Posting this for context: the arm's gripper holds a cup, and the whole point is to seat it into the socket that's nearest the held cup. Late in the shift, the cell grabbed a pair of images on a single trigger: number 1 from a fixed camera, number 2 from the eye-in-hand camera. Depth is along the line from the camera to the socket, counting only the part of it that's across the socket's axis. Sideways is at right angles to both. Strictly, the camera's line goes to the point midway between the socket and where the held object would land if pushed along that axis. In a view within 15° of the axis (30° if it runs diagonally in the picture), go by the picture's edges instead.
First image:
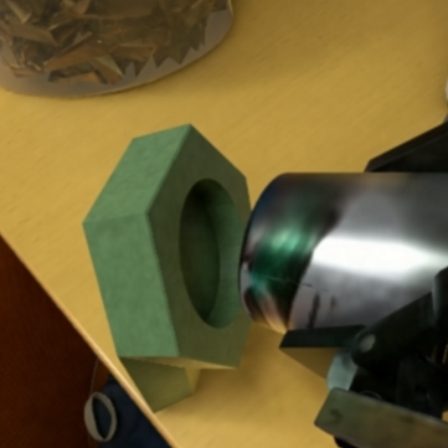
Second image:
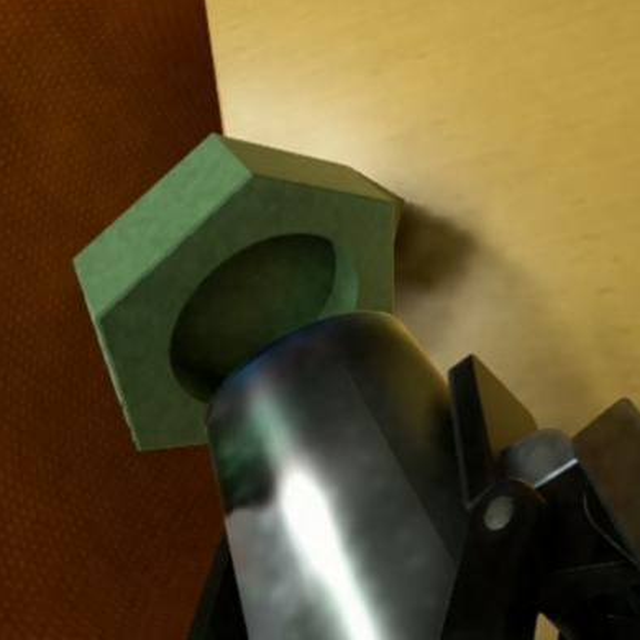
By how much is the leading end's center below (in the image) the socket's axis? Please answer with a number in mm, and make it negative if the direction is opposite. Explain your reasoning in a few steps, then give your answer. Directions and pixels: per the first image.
Leading end at [270, 249], socket at [217, 254]
Gap along the axis ≈ 21.3 mm
Pushed straight in, it lands at [216, 255]
Its miss has a component of 0.7 px down in the image
Scale that way ≈ 2.67 px/mm
Offset = 0.7 / 2.67 = 0.3 mm
Final answer: 0.3
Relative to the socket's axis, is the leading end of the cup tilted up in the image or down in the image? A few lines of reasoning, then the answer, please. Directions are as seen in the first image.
Leading end at [270, 249]
50 mm back along its center line: [419, 278]
If it were straight, that would be at [425, 232]
The difference has a component of 45.1 px down in the image
At about 3.27 px/mm, that's 45.1 / 3.27 = 13.8 mm
Its tail end leans asin(13.8 / 50) = 16° that way, so its leading end points up in the image
Final answer: up
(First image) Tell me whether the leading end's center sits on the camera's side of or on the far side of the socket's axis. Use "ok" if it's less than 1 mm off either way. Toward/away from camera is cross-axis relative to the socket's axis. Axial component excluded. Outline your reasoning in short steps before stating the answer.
The first image: leading end at [270, 249], socket at [217, 254]
The second image: leading end at [307, 375], socket at [271, 323]
Let g be the gap along the axis, d the offset away from the first image's camera, and s the offset downward in the first image
s ≈ 0.3 mm
In the first image it looks 19.0 mm out along the axis: 0.9 g + 0.44 d = 19.0
In the second image it looks -0.3 mm across the axis (right is positive): 0.85 d - 0.53 s = -0.3
Solving: g = 21.2 mm, d = -0.2 mm
Final answer: ok
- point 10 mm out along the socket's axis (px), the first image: [241, 251]
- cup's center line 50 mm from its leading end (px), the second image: [408, 592]
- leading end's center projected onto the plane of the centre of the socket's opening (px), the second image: [270, 324]
